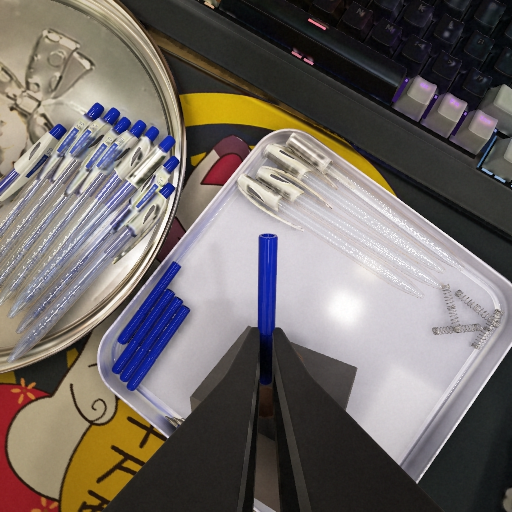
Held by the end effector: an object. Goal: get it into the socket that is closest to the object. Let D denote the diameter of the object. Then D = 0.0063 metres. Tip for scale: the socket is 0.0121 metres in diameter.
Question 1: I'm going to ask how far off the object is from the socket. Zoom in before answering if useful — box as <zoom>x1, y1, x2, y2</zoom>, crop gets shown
<zoom>190, 320, 340, 470</zoom>
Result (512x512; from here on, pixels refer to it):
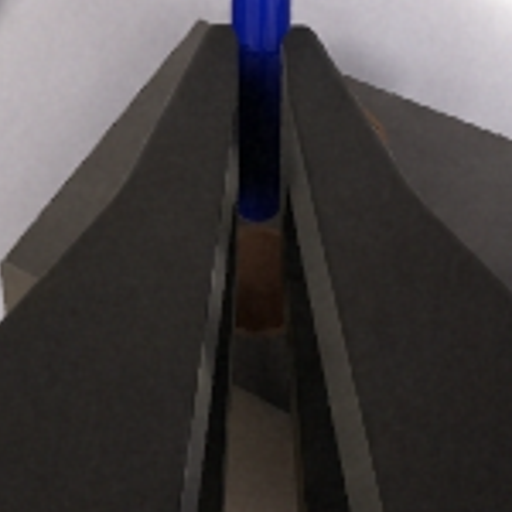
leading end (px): (257, 208)
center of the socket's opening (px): (255, 278)
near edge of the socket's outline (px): (251, 330)
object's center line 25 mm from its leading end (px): (261, 7)
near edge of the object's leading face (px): (256, 228)
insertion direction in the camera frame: [-0.03, 0.88, 0.48]
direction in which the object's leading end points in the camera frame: [-0.01, 0.95, 0.32]
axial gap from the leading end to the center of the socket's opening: 8.3 mm
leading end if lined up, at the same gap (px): (258, 228)
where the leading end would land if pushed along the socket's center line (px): (254, 257)
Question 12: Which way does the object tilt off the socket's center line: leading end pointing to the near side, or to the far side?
near side
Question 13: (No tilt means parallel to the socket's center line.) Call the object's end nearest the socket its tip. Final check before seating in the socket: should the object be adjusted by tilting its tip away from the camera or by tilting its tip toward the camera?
It should be adjusted by tilting its tip 10° away from the camera.
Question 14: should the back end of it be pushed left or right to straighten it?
right
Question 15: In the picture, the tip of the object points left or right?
right
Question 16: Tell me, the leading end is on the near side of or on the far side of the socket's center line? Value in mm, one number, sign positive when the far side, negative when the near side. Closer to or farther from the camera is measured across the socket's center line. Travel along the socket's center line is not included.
+2.6
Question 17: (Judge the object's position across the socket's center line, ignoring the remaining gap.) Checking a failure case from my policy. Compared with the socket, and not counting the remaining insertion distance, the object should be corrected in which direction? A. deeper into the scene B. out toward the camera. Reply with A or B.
B
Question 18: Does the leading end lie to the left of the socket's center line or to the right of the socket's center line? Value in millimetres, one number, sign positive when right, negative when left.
-0.3
